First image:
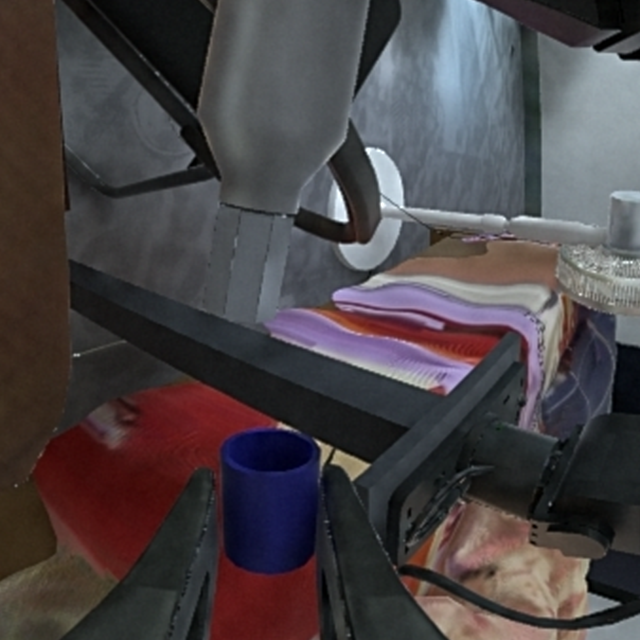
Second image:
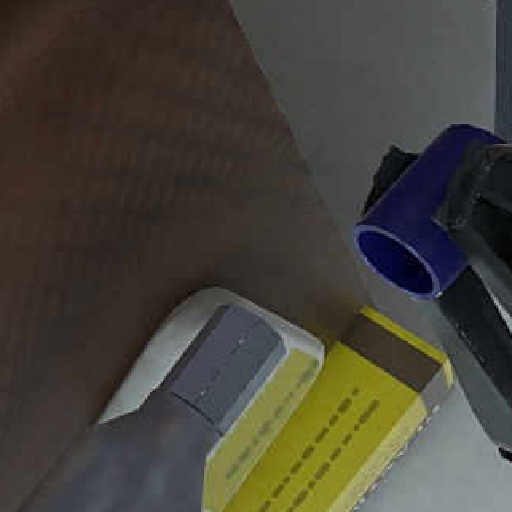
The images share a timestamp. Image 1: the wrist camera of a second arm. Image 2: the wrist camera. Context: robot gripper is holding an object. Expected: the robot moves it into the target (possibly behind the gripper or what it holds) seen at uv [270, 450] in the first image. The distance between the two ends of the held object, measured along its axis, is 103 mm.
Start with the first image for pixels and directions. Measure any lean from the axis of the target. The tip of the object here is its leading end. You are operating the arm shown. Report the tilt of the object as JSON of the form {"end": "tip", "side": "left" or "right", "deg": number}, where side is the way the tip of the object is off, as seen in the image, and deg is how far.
{"end": "tip", "side": "left", "deg": 8.9}
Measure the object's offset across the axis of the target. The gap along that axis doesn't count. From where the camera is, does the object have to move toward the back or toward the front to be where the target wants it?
front
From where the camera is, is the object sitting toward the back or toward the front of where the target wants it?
back
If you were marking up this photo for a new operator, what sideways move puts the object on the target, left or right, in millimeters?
Right, 5.8 mm
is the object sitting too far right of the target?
no
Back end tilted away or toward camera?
toward
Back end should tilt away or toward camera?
away
